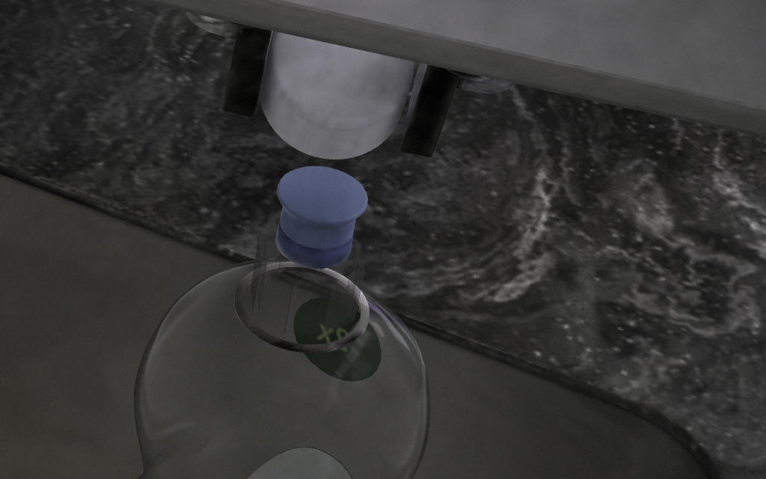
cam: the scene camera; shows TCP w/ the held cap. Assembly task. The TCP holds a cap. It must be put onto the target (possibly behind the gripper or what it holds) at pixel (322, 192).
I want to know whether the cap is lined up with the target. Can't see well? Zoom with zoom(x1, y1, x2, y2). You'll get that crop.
zoom(210, 0, 570, 360)
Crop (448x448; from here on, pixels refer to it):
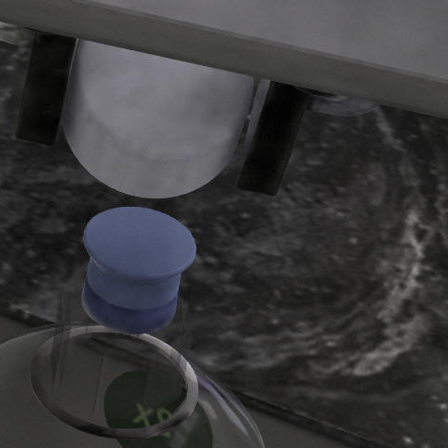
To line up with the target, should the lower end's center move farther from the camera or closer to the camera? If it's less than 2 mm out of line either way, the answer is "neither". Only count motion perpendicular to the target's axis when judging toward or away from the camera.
neither
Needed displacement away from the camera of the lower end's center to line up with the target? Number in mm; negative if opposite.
0.0
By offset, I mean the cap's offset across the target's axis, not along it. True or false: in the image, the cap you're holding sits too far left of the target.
True
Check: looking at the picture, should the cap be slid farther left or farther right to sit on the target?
Farther right
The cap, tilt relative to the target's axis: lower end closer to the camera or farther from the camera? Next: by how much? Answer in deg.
Farther, 31 deg
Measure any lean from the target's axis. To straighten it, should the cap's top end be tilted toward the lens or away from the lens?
Away from the lens, 31 degrees.
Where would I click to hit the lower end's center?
(151, 114)
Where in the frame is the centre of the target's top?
(140, 239)
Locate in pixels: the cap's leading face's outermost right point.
(240, 133)
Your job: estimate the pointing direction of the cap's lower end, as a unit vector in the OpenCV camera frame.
[-0.14, 0.35, 0.93]
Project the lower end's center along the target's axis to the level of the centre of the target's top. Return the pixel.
(129, 237)
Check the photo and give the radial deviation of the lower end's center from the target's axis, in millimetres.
2.0 mm
